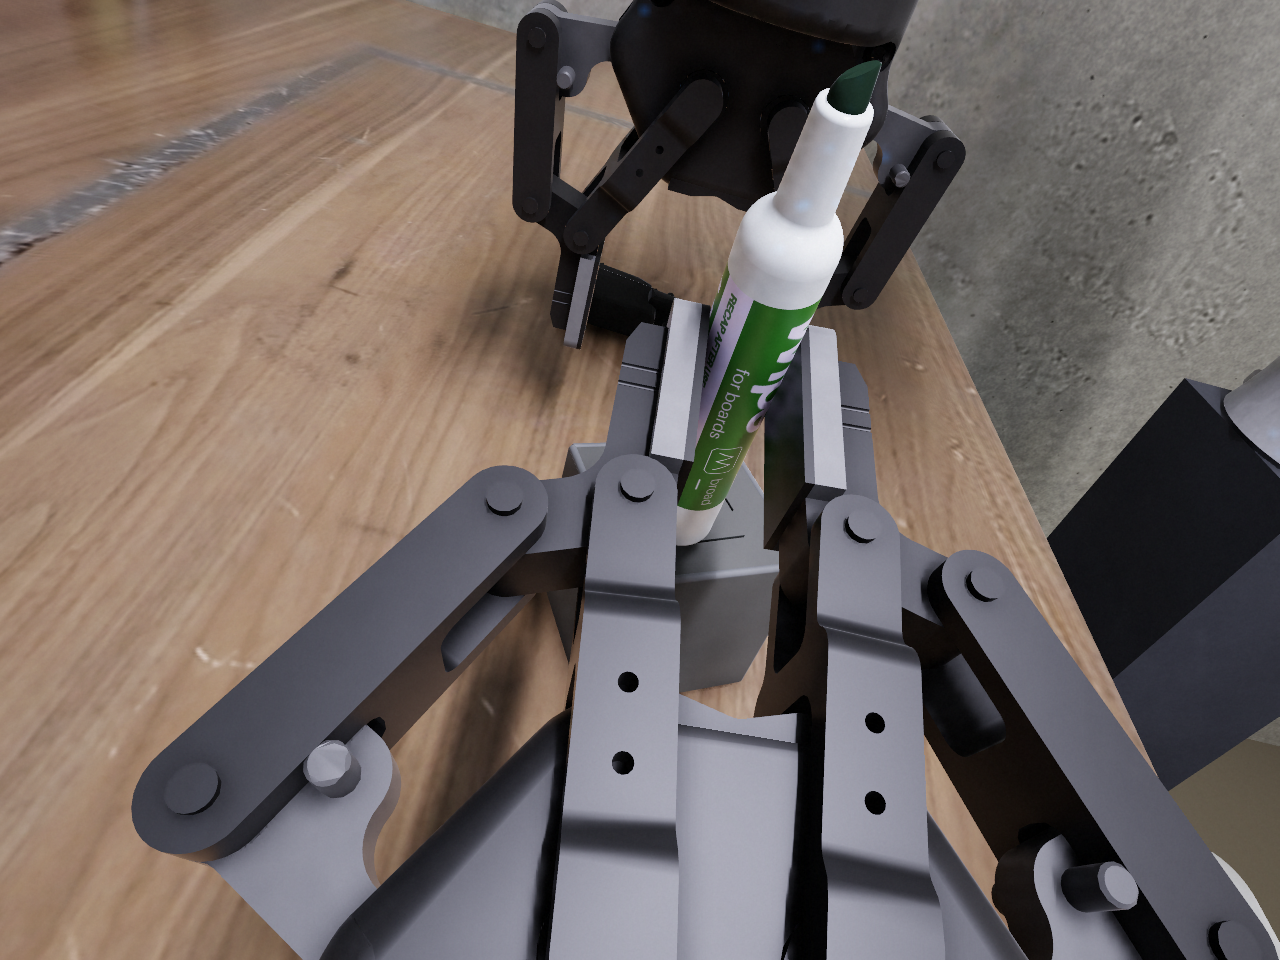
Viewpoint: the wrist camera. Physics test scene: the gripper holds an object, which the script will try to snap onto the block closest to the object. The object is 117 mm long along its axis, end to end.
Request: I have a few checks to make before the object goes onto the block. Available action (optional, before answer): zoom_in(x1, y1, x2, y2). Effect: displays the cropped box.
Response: zoom_in(350, 200, 880, 730)
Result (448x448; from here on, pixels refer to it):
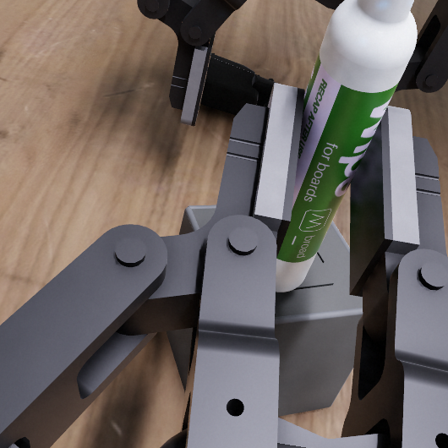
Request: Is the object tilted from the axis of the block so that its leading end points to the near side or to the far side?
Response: far side
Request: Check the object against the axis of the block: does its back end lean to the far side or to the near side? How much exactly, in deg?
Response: near side, 17.9°
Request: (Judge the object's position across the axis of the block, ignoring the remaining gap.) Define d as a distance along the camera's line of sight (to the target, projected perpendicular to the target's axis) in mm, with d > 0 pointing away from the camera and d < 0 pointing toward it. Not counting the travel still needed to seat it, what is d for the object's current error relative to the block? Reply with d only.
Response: -13
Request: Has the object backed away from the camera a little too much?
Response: No
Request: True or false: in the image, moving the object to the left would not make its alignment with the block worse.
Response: False
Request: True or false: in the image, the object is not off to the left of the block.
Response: False
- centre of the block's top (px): (283, 255)
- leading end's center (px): (277, 266)
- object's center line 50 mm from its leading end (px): (318, 164)
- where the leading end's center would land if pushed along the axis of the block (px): (271, 280)
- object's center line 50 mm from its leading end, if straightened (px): (331, 126)
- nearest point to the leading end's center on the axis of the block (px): (289, 241)
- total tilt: 17.9°
